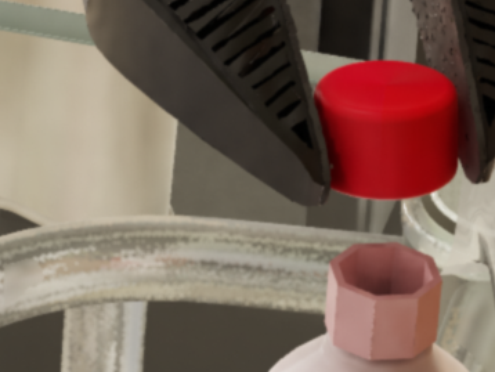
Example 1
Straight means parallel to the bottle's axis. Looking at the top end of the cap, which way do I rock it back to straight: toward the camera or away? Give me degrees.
Toward the camera, 5°
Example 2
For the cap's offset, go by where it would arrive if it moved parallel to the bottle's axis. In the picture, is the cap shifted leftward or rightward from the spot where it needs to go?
It's shifted leftward.
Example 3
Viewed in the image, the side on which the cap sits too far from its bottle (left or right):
Left
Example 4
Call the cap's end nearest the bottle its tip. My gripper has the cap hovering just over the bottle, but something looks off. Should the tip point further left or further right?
Further left.
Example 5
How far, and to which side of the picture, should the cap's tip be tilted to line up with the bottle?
3° to the left
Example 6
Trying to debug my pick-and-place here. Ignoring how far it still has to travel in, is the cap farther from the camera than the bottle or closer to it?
Farther
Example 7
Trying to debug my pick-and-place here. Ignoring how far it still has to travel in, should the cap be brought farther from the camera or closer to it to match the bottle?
Closer
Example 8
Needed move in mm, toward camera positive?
2.8 mm
